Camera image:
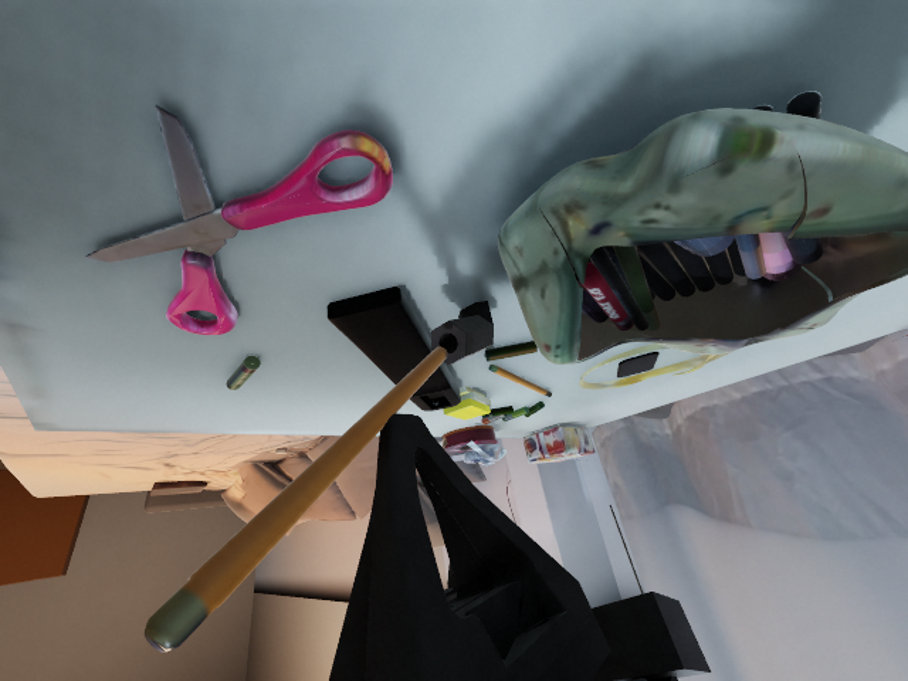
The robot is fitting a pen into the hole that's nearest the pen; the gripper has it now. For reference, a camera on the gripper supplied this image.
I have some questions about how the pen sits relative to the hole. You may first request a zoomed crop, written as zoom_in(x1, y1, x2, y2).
zoom_in(380, 260, 530, 410)
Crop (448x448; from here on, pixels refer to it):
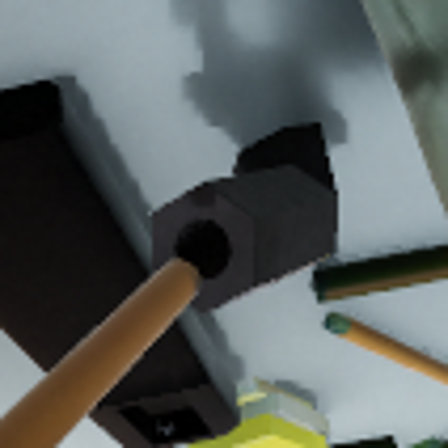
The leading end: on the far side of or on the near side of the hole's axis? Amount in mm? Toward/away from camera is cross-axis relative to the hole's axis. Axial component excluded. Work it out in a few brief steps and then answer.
Leading end at (182, 277), hole at (202, 249)
Gap along the axis ≈ 10.6 mm
Pushed straight in, it lands at (210, 267)
Its miss has a component of 1.6 px to the near side
Scale that way ≈ 4.83 px/mm
Offset = 1.6 / 4.83 = 0.3 mm
So: near side, 0.3 mm
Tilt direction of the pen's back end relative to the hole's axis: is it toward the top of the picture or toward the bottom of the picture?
down
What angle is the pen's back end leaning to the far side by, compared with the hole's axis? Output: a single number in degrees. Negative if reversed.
-5
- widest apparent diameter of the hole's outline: 63 px
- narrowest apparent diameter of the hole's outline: 55 px
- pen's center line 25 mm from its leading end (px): (127, 332)
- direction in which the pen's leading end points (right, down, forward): [0.30, -0.30, 0.91]
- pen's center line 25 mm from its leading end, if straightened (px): (103, 305)
